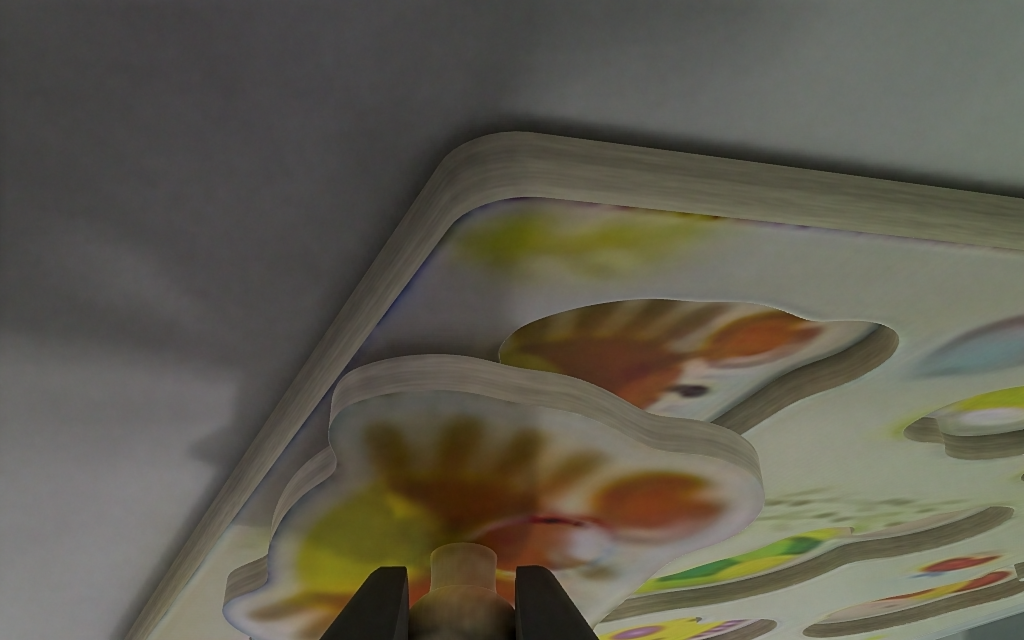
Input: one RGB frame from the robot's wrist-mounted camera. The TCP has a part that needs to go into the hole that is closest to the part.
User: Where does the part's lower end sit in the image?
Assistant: [476, 533]

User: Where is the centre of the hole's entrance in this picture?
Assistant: [611, 427]

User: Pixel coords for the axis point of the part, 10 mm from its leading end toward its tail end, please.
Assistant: [475, 622]

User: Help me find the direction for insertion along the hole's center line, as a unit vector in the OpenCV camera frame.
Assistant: [-0.14, -0.90, 0.42]

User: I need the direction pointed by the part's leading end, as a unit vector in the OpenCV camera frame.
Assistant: [-0.01, -0.78, 0.62]

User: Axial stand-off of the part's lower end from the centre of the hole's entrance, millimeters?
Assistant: 10 mm

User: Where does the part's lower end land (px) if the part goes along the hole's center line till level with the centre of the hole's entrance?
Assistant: [465, 446]

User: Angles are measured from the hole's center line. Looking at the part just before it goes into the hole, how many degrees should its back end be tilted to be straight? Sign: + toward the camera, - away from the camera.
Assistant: -14°

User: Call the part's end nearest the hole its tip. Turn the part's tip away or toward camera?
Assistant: toward

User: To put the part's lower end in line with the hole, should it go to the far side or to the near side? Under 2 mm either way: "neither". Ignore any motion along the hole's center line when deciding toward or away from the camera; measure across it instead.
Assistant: neither

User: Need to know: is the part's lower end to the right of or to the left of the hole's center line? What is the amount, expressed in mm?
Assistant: 16 mm left

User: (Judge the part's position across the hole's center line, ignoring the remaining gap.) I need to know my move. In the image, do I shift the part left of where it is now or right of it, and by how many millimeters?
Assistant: Right of it, 16 mm

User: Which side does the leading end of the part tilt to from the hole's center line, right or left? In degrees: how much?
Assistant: 7° right

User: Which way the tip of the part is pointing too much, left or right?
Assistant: It points too much to the right.

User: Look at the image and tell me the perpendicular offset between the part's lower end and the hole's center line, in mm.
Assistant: 16
